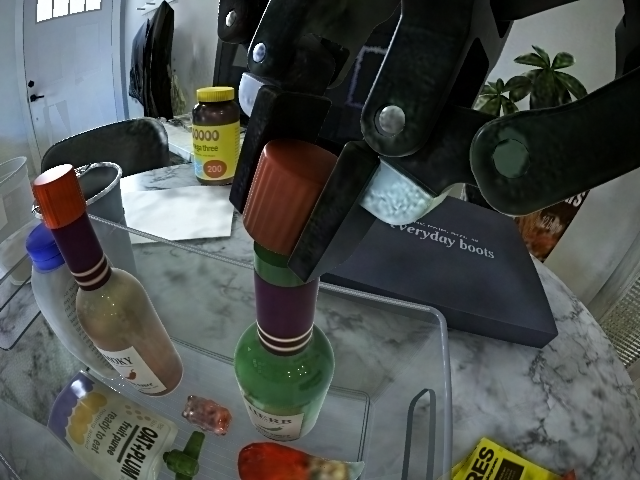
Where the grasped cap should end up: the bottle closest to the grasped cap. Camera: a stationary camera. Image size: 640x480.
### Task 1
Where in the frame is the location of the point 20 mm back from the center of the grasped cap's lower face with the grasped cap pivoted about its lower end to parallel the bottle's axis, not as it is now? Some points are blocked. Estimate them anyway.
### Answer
[287, 159]

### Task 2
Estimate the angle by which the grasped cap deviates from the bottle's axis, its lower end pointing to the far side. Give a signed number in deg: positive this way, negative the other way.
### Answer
+3

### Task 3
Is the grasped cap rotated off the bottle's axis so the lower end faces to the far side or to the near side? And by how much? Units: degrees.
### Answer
far side, 3°

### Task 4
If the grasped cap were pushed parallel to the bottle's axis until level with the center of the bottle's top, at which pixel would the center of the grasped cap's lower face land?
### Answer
[282, 243]

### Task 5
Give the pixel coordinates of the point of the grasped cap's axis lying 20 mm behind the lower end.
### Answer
[309, 165]

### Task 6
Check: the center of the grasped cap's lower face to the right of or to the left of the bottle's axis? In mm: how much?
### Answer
left, 1.6 mm

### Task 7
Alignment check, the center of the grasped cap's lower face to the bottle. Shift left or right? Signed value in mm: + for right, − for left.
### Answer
+1.6

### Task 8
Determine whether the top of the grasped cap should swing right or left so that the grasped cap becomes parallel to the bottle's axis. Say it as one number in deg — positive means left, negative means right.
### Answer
+16

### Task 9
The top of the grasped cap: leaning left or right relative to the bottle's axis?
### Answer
right

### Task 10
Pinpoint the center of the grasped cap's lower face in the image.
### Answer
[283, 225]

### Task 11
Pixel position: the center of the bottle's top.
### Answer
[288, 244]

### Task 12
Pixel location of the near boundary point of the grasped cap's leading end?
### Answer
[281, 255]

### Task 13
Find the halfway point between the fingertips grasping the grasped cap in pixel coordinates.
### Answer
[288, 230]

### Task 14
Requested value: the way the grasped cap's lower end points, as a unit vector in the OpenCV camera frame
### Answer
[-0.38, 0.71, 0.59]

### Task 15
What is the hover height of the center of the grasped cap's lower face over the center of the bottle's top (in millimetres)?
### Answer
6.4 mm
